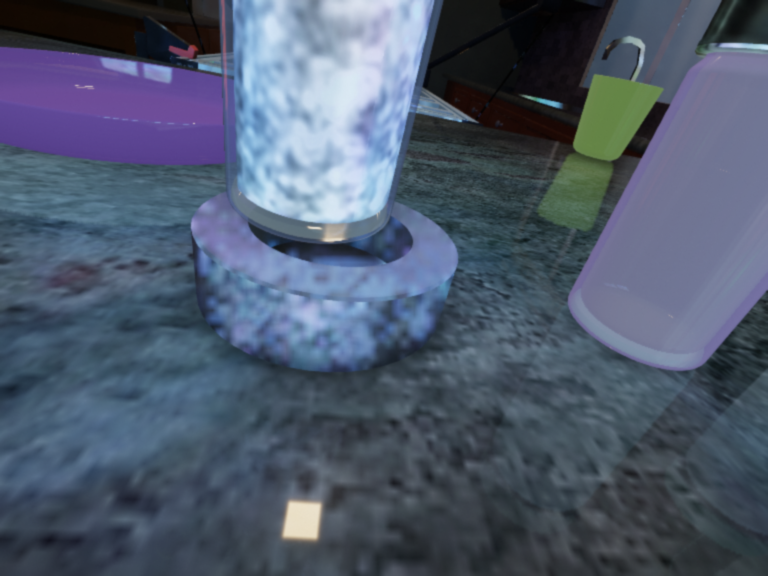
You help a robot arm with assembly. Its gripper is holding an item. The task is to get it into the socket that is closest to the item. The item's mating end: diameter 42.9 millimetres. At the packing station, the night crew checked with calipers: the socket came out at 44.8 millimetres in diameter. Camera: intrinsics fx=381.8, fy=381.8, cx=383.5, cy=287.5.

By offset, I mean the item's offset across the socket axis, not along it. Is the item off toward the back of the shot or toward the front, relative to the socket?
Toward the back

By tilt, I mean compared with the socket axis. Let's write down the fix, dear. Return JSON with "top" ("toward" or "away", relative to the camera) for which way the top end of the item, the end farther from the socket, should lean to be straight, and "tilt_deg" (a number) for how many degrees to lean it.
{"top": "away", "tilt_deg": 5}

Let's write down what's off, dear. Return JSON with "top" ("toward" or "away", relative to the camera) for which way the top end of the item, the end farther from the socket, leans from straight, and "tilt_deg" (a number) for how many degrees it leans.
{"top": "toward", "tilt_deg": 5}

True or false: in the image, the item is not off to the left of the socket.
False

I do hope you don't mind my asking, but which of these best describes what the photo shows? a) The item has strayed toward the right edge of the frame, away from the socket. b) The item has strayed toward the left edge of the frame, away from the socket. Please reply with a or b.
b
